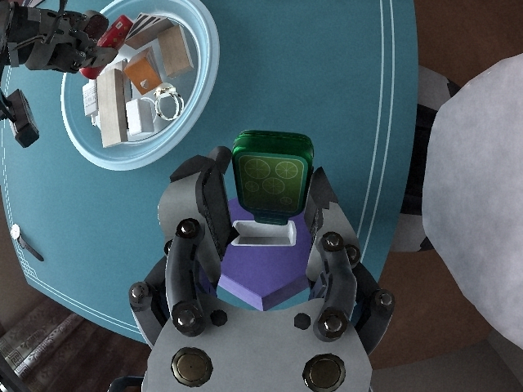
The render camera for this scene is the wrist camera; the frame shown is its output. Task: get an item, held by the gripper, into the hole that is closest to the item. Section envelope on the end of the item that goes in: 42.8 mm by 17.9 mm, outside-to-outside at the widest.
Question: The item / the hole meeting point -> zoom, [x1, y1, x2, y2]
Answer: [190, 110, 350, 270]
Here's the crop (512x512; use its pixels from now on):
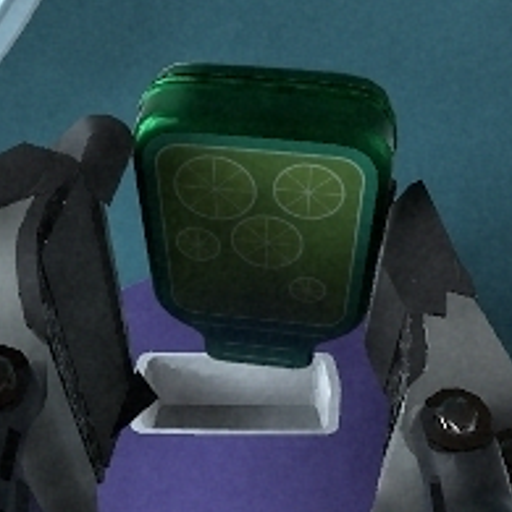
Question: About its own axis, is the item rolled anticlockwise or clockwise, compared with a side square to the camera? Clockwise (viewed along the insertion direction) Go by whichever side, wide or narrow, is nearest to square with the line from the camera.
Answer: Clockwise
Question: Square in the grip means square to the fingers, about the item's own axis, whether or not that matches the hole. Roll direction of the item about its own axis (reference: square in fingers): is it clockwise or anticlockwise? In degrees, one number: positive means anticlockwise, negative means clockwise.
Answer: -6
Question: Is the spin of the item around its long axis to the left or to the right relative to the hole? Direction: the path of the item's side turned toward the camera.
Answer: Left
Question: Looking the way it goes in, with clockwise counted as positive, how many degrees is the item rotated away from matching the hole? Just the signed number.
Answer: +7
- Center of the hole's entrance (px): (234, 392)
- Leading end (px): (262, 338)
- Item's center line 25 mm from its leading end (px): (264, 261)
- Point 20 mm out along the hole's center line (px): (232, 343)
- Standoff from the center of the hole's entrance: 22 mm
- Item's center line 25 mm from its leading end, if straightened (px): (263, 260)
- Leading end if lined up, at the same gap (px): (232, 338)
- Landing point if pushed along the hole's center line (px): (262, 392)
